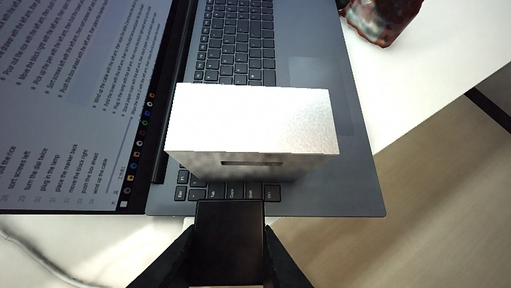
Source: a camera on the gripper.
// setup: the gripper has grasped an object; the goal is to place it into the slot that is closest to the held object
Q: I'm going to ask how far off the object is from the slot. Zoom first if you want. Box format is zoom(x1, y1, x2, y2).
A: zoom(160, 108, 340, 288)
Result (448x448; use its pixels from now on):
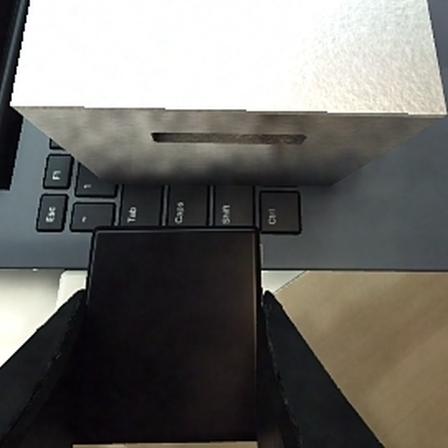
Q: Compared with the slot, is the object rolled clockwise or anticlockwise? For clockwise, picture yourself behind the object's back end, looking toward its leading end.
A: Anticlockwise
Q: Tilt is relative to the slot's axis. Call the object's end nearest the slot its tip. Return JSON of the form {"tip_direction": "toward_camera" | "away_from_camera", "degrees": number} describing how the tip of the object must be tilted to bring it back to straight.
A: {"tip_direction": "toward_camera", "degrees": 3}
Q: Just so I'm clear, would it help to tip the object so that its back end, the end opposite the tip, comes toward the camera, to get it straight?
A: No
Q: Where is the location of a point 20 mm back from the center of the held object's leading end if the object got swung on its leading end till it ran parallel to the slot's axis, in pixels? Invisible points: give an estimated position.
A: [173, 323]
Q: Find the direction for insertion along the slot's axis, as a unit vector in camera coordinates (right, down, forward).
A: [0.00, -0.93, 0.36]
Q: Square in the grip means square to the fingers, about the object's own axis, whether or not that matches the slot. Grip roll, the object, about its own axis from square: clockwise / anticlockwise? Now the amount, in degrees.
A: 1° anticlockwise
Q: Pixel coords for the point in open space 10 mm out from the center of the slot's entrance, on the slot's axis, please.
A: [229, 178]
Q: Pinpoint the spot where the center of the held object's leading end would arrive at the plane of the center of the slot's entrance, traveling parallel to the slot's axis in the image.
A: [182, 137]
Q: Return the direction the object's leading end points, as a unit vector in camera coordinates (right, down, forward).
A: [-0.01, -0.91, 0.41]
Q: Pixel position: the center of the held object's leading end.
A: [178, 227]
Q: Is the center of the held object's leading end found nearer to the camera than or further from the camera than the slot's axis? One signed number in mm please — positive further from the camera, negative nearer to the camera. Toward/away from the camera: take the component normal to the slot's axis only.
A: -0.5
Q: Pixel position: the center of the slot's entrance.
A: [229, 138]
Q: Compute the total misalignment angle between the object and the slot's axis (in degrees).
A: 3
